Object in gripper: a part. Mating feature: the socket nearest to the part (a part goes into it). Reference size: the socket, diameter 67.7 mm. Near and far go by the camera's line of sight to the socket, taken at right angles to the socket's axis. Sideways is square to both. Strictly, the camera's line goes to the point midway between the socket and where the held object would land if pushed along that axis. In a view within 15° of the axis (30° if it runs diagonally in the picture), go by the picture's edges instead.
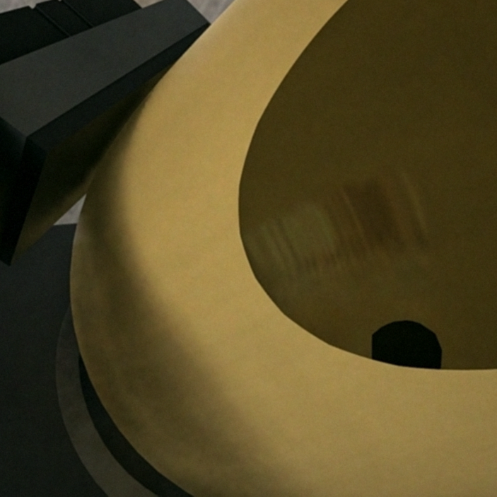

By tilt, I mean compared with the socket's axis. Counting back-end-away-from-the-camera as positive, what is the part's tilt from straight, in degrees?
-18 degrees

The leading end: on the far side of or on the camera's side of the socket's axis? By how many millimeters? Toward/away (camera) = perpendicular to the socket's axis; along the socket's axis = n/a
0 mm

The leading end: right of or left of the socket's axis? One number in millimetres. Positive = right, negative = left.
-5

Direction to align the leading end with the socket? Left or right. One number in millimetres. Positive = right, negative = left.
5

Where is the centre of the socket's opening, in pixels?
(220, 343)

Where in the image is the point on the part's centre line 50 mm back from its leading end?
(364, 218)

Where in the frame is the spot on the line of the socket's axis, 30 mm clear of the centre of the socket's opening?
(277, 274)

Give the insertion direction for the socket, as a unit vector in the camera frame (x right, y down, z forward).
[-0.41, 0.69, 0.60]

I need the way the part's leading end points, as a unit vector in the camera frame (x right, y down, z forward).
[-0.37, 0.42, 0.83]

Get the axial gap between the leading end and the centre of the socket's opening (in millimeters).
10 mm

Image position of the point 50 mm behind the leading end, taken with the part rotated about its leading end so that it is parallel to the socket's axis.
(346, 134)

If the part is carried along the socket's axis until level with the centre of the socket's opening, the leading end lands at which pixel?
(205, 329)
